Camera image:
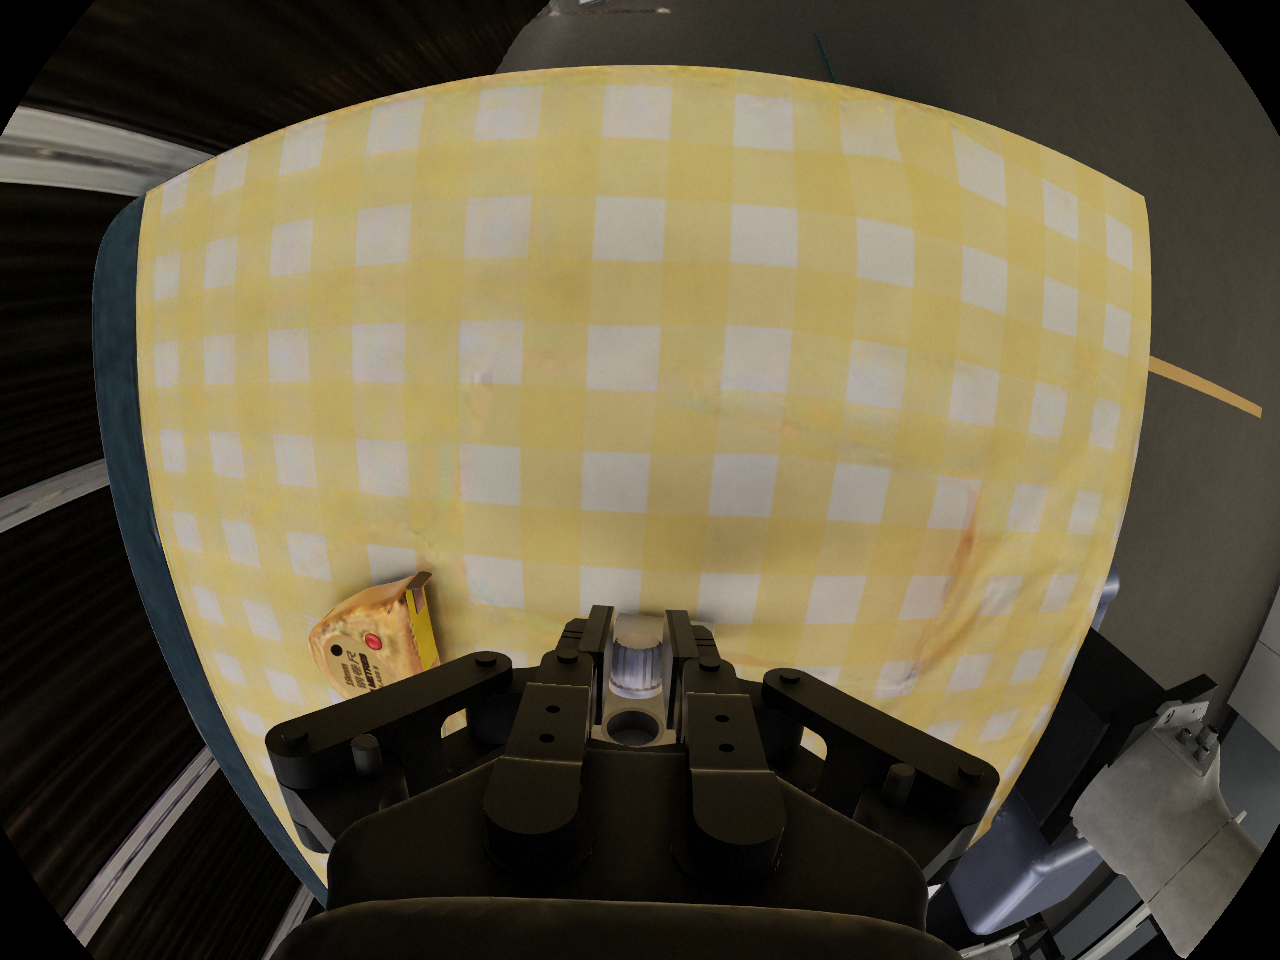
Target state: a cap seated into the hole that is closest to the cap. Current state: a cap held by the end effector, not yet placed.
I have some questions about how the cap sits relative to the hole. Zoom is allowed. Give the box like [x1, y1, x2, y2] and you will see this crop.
[560, 620, 720, 780]
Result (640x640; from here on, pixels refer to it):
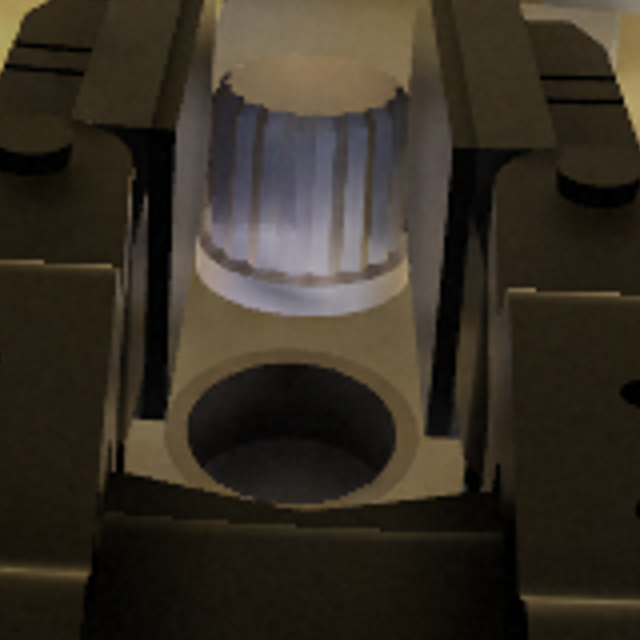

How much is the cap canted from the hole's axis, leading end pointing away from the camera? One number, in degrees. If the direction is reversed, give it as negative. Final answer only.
-13

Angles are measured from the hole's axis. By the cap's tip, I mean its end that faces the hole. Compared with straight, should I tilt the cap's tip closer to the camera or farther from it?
Farther from the camera.

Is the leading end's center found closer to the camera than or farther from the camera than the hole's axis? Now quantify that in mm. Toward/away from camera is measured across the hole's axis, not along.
0.4 mm closer
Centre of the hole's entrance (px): [291, 431]
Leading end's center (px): [302, 267]
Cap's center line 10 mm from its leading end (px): [308, 156]
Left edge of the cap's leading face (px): [196, 261]
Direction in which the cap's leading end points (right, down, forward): [-0.05, 1.00, 0.05]
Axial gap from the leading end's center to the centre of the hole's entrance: 19.4 mm
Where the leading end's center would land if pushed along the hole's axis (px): [294, 434]
